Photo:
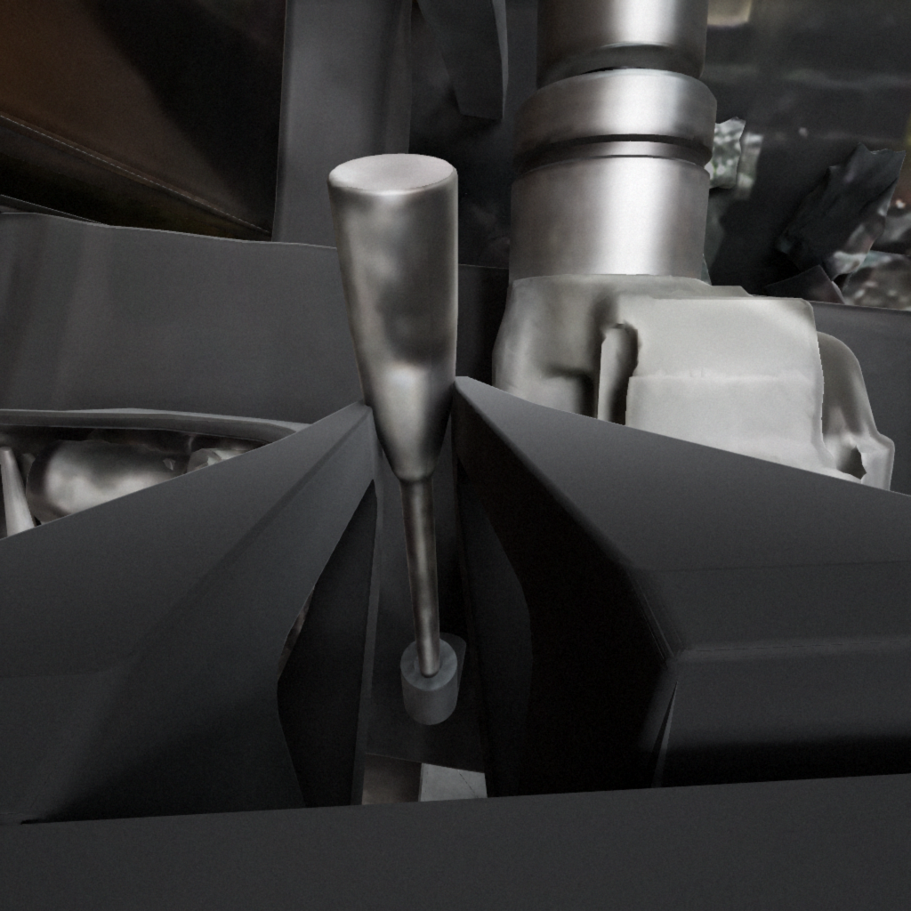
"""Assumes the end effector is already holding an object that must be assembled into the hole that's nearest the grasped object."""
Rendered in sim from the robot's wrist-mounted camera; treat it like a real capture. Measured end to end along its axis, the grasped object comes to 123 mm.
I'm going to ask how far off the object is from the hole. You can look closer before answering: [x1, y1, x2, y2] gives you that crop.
[370, 600, 480, 710]
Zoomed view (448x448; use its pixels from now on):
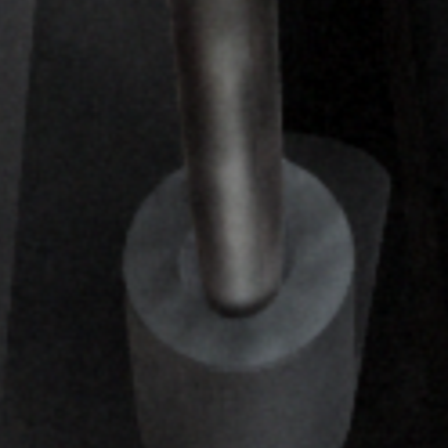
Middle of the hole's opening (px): (238, 255)
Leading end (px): (243, 288)
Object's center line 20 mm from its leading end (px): (233, 131)
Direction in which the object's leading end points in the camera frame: [0.00, 0.71, 0.70]
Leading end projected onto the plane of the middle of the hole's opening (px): (244, 298)
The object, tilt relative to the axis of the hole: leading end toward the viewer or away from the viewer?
Away
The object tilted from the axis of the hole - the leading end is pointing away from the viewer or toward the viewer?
Away
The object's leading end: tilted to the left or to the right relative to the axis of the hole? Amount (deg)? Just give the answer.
1 deg right
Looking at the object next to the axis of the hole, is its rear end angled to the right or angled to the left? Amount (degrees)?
1 deg left
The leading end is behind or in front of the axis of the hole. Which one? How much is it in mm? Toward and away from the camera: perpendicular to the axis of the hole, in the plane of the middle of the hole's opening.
3 mm in front
